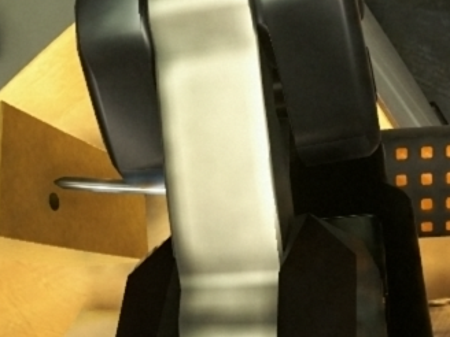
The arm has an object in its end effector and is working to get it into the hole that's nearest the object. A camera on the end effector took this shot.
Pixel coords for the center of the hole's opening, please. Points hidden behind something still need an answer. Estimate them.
(54, 201)
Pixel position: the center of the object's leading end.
(55, 182)
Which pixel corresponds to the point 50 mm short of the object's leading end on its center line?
(175, 184)
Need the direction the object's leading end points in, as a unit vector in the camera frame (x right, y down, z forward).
[-0.93, 0.07, 0.36]
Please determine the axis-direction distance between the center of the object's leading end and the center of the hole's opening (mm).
1.5 mm
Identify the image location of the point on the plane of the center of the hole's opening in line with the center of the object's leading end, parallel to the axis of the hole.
(51, 183)
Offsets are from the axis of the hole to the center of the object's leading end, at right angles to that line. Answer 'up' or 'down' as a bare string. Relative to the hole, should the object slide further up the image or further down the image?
down
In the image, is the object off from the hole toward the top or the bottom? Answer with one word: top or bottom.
top
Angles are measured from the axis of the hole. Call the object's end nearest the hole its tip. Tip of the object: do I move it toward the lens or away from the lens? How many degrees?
Toward the lens, 7°
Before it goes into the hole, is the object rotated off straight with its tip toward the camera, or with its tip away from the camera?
It's rotated with its tip away from the camera.
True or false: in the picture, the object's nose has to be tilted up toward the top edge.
False
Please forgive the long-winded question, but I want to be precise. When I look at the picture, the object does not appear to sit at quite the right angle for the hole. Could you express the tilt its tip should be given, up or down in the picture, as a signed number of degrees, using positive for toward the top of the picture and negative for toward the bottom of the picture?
-9°
